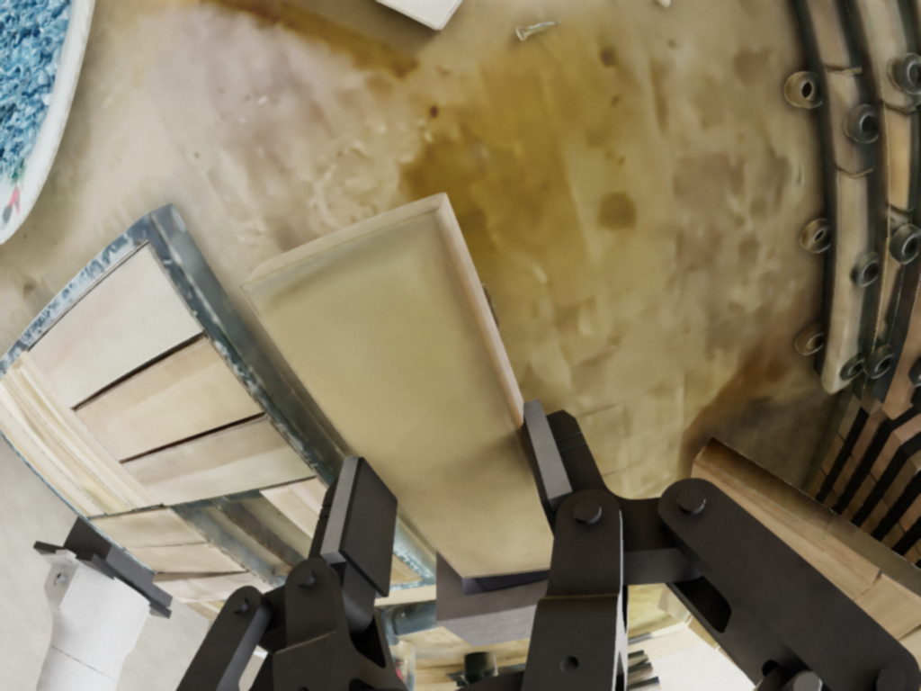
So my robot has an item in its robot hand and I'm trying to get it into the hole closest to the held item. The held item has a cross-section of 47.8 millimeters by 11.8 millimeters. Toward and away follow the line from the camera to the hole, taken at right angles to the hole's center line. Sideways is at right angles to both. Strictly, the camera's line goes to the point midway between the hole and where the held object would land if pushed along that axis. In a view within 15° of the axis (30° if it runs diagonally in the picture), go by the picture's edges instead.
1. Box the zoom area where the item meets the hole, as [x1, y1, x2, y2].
[210, 200, 700, 690]
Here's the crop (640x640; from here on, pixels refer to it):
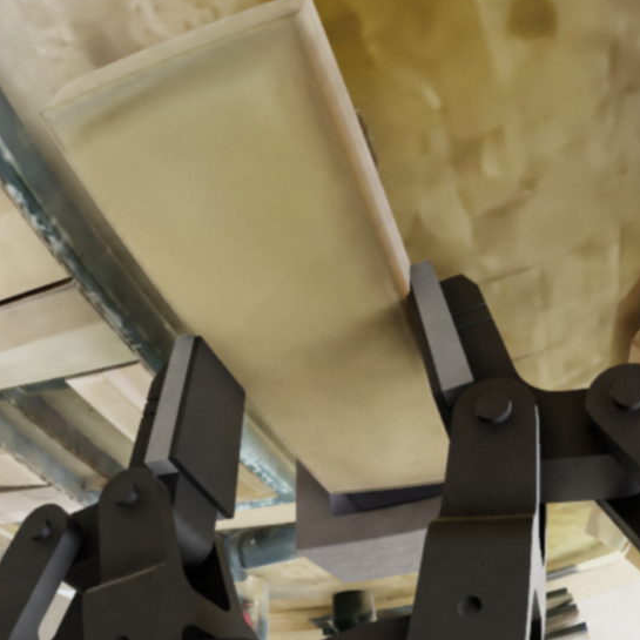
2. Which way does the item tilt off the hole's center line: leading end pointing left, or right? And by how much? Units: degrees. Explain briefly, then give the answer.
Leading end at (399, 472)
50 mm back along its center line: (353, 395)
If it were straight, that would be at (350, 395)
The difference has a component of 2.3 px right
At about 3.94 px/mm, that's 2.3 / 3.94 = 0.6 mm
Its rear end leans asin(0.6 / 50) = 1° that way, so its leading end points left
=> left, 1°
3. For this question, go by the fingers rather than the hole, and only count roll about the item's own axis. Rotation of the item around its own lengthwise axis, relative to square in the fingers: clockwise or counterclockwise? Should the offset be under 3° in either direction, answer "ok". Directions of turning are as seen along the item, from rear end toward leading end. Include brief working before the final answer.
Across its leading end, its midline runs from (329, 479) to (473, 461)
Square in the fingers, that would run from (329, 489) to (471, 451)
So it's rolled about 9° clockwise
=> clockwise
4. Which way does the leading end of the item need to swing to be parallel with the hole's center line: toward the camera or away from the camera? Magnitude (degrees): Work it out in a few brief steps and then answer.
If it were straight, the item would be seen about 28° from end-on
It's seen about 27° from end-on
Its rear end leans 28 - 27 = 1° toward the camera, so its leading end points away from the camera
=> toward, 1°
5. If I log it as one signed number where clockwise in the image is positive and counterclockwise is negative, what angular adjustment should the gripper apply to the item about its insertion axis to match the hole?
-6°
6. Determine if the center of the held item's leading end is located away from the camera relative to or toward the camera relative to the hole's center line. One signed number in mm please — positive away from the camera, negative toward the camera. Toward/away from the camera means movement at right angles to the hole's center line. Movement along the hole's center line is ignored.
2.5
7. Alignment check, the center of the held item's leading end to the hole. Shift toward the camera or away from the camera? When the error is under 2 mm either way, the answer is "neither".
toward
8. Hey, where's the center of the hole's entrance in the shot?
(405, 481)
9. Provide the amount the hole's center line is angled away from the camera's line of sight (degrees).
27°
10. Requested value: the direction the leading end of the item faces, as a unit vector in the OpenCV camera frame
[0.33, 0.77, 0.54]
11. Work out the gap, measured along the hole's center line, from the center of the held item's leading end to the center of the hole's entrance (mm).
3.1 mm
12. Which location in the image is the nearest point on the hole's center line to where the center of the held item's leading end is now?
(402, 478)
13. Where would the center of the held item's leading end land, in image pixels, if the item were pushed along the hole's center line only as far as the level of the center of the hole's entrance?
(402, 475)
